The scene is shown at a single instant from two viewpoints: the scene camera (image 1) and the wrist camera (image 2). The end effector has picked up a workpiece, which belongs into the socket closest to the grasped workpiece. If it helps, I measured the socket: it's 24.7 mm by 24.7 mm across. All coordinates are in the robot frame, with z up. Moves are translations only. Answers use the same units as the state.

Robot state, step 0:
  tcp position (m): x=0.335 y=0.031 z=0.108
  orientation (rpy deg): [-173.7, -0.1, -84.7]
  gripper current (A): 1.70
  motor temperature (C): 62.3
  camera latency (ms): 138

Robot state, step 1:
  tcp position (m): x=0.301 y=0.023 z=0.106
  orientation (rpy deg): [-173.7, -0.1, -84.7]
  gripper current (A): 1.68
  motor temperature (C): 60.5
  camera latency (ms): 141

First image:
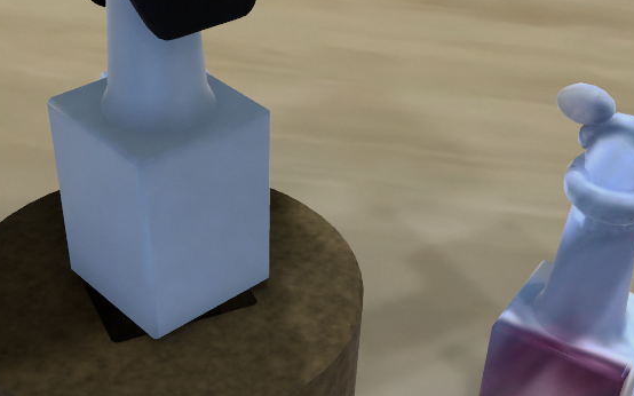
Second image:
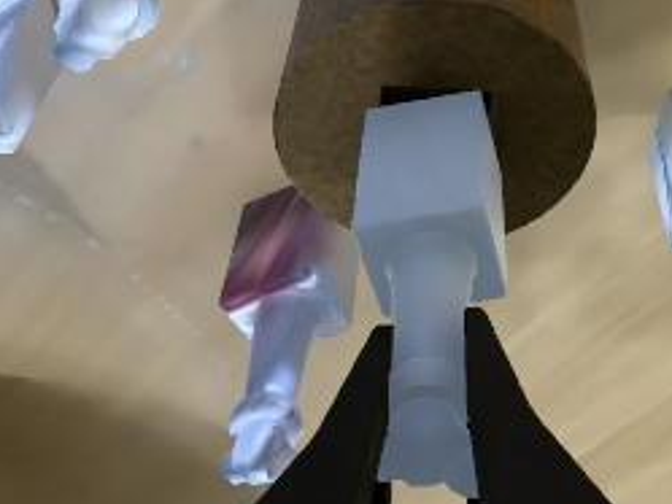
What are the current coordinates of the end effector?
x=0.301 y=0.023 z=0.106

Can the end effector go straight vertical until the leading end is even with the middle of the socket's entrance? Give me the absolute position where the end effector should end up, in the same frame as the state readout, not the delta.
x=0.301 y=0.023 z=0.106

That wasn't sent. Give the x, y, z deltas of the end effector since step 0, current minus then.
x=-0.034 y=-0.008 z=-0.002

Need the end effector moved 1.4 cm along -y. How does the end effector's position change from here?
x=0.000 y=-0.014 z=0.000
